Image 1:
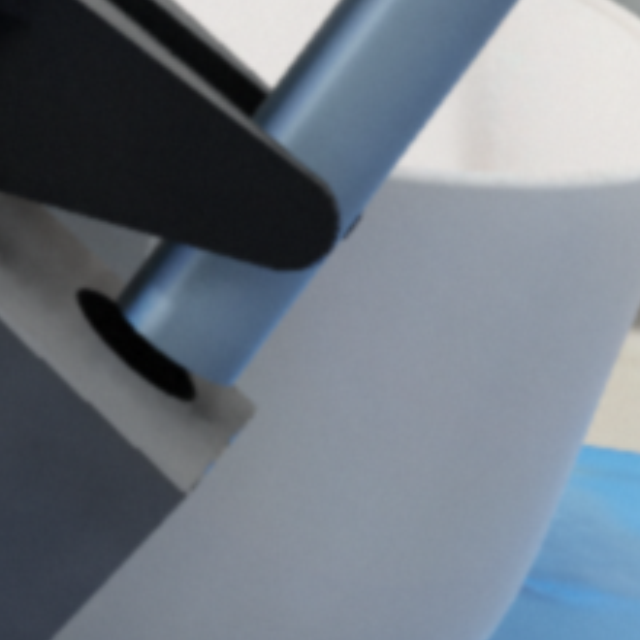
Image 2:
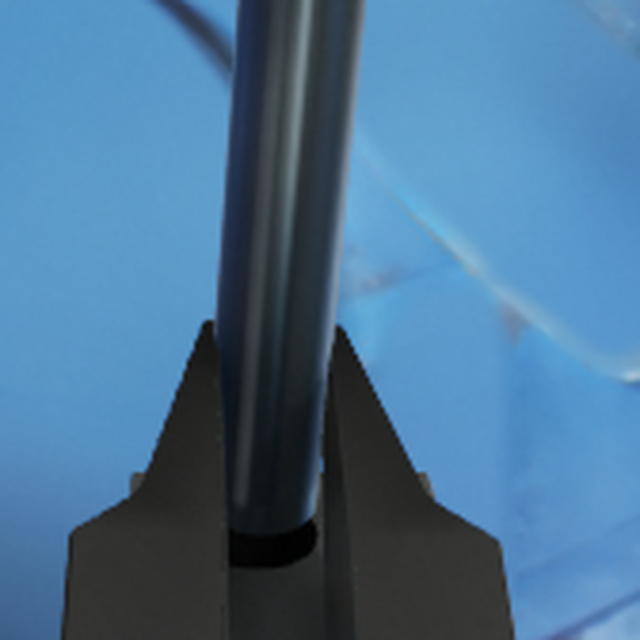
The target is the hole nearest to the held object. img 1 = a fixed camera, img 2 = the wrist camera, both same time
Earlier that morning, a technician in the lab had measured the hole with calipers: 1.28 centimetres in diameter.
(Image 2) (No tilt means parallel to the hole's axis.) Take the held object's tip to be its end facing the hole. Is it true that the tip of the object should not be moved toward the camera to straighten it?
No
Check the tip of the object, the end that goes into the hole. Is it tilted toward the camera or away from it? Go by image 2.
Away from it
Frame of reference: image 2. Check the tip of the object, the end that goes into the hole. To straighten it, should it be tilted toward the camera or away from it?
Toward the camera
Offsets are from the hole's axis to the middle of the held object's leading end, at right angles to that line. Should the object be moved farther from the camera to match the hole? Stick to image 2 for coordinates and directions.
No
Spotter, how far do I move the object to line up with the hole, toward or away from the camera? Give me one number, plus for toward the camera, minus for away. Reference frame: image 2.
+2.1 mm
